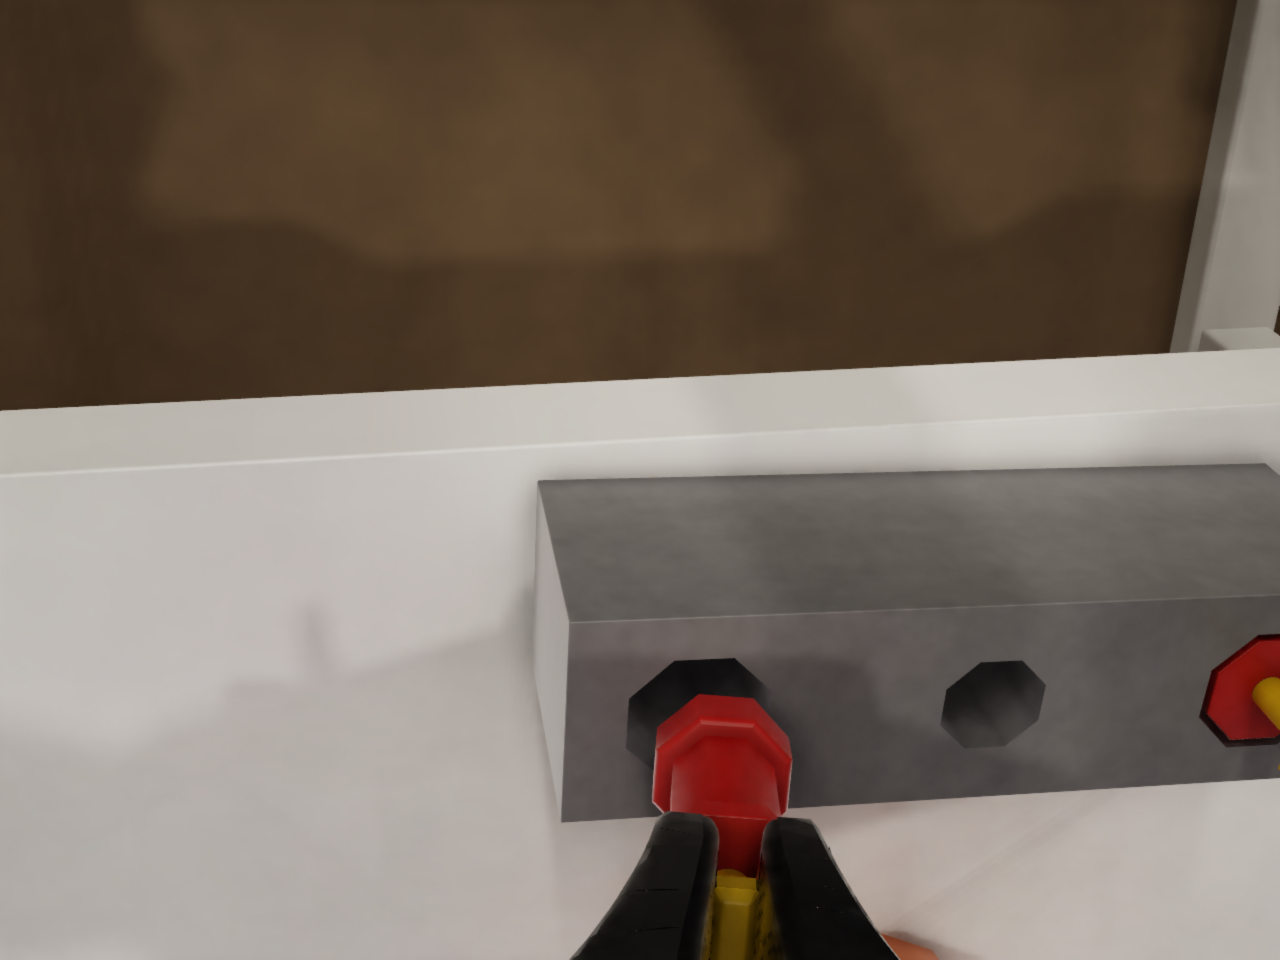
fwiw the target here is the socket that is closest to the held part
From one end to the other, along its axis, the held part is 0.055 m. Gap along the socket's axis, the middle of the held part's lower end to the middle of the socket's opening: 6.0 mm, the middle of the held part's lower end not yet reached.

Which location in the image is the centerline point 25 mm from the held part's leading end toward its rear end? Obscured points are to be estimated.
(724,832)
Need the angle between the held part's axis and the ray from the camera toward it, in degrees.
23
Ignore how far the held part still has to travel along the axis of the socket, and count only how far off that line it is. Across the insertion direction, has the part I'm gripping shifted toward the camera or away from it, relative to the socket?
It has shifted away from the camera.
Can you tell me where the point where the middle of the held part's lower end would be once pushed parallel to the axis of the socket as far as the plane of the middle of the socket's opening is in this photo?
(712,730)
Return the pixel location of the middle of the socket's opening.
(699,720)
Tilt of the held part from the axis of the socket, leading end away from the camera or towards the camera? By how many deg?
17° away
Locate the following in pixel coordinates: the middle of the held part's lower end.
(720,755)
